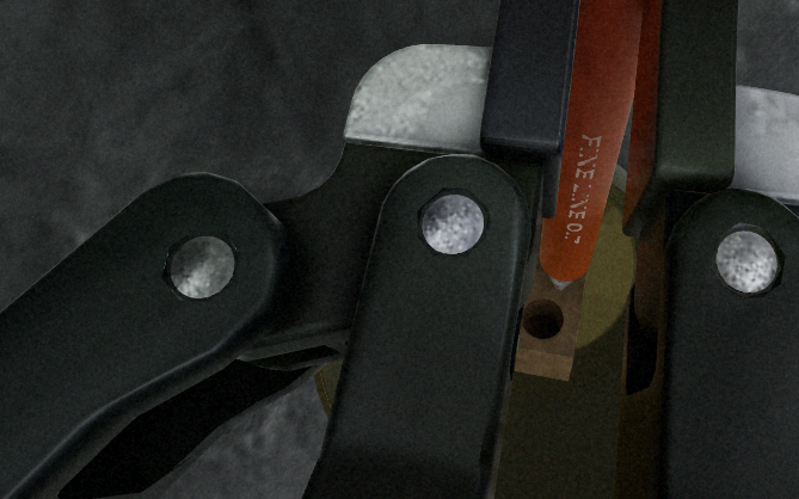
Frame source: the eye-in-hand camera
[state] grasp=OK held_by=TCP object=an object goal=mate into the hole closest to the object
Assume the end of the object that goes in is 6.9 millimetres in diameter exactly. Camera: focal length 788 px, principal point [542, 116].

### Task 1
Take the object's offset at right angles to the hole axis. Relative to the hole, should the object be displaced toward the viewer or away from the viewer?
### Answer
Away from the viewer

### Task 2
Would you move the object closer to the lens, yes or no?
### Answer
No

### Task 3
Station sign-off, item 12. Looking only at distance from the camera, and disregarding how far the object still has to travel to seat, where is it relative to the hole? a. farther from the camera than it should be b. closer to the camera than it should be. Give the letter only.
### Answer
b

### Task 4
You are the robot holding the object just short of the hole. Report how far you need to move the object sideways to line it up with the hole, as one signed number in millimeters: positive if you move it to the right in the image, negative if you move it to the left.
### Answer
-3.4 mm

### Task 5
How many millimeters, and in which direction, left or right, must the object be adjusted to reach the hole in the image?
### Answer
3.4 mm, left

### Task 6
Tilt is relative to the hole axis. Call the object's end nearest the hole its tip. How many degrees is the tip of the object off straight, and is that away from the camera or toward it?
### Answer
5°, away from the camera
